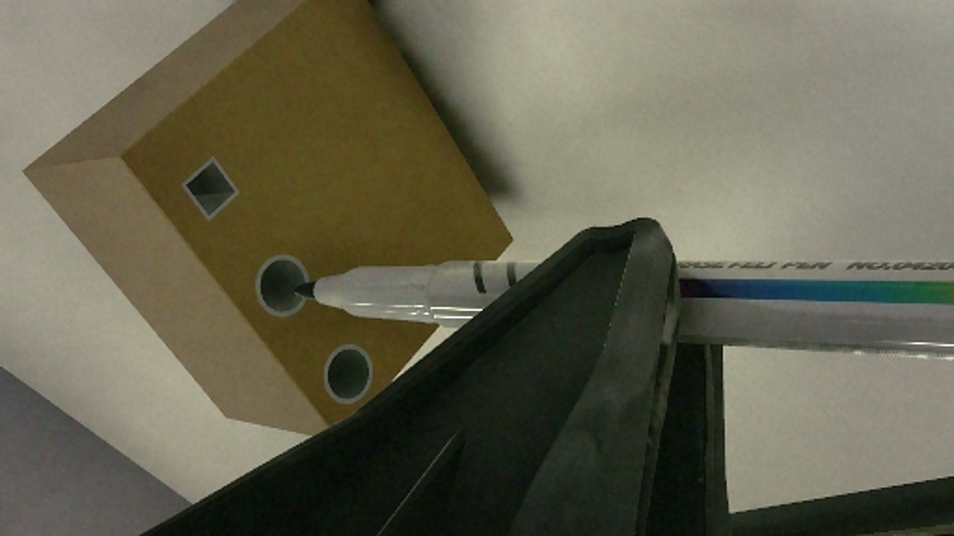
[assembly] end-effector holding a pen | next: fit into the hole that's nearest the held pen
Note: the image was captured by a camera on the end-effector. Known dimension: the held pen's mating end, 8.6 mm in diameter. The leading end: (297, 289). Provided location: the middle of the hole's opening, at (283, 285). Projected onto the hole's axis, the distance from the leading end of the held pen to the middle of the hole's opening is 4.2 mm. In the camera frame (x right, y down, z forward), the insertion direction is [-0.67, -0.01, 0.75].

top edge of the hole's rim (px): (284, 259)
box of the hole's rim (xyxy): [260, 259, 305, 311]
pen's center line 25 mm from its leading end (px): (397, 292)
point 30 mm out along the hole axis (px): (387, 289)
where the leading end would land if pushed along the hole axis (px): (284, 289)
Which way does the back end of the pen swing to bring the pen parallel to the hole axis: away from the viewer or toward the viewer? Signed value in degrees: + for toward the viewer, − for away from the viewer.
6
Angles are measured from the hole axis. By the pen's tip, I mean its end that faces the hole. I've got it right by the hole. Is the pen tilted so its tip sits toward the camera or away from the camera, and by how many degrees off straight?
Tip toward the camera, 6°
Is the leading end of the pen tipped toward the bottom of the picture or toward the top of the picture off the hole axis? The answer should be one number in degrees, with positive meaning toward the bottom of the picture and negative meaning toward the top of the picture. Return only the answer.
0
